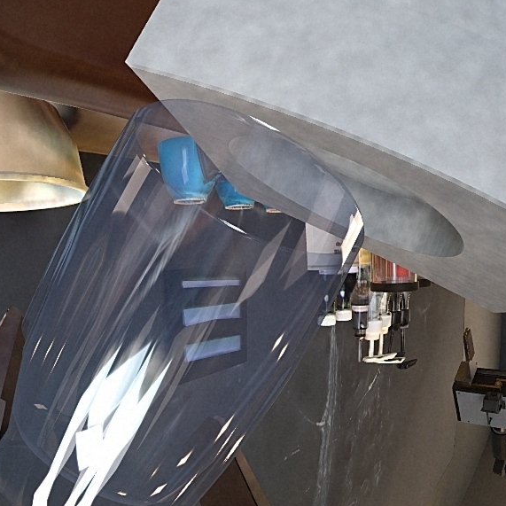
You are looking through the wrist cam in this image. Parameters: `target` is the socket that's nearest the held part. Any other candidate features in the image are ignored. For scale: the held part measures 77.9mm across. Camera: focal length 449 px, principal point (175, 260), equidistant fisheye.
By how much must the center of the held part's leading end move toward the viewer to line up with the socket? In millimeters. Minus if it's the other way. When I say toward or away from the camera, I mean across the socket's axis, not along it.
-9.4

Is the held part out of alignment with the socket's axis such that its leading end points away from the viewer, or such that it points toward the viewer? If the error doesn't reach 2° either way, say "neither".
Away

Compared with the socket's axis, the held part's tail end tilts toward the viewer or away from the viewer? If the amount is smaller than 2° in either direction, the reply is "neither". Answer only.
Toward

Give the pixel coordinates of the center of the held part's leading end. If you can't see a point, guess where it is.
(243, 186)

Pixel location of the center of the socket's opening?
(344, 201)

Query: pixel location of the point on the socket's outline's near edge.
(376, 172)

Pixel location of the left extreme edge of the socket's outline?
(229, 148)

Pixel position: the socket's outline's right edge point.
(451, 256)

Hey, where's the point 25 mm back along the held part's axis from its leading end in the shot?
(204, 257)

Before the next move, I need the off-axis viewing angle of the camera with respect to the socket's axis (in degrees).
77

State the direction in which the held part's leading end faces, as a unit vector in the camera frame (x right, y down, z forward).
[0.49, -0.85, 0.19]

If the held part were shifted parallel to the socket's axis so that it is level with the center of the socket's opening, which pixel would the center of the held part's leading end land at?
(258, 153)
